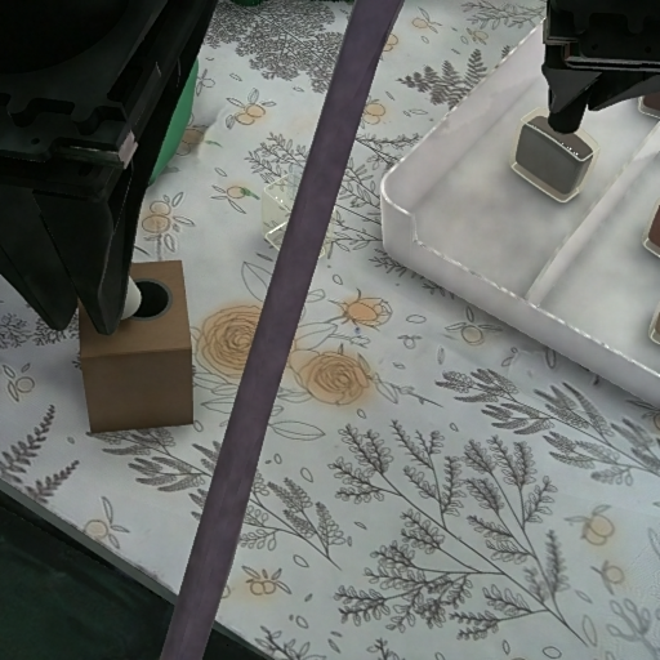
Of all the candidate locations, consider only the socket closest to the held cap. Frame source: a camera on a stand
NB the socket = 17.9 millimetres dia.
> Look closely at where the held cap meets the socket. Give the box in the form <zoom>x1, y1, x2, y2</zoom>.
<zoom>20, 240, 200, 420</zoom>
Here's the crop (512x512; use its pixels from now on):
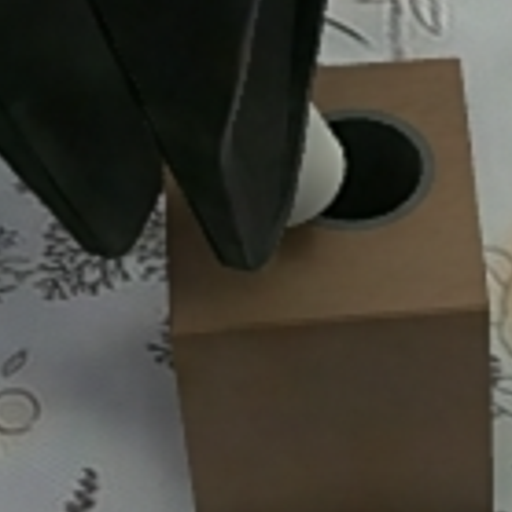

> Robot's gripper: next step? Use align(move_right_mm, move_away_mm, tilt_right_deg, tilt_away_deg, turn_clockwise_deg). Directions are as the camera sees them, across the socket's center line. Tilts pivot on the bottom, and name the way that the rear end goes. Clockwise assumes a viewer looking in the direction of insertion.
align(8.3, 5.8, 17, 8, 0)
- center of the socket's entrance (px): x=353, y=168
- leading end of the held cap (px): x=288, y=178
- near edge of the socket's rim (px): x=358, y=221
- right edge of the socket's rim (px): x=422, y=163
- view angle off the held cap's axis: 36°
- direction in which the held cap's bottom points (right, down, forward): [0.19, 0.47, 0.86]
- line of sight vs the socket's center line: 40°
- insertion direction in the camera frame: [-0.08, 0.63, 0.78]
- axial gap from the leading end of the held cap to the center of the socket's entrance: 6 mm
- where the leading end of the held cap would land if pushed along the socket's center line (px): x=291, y=207
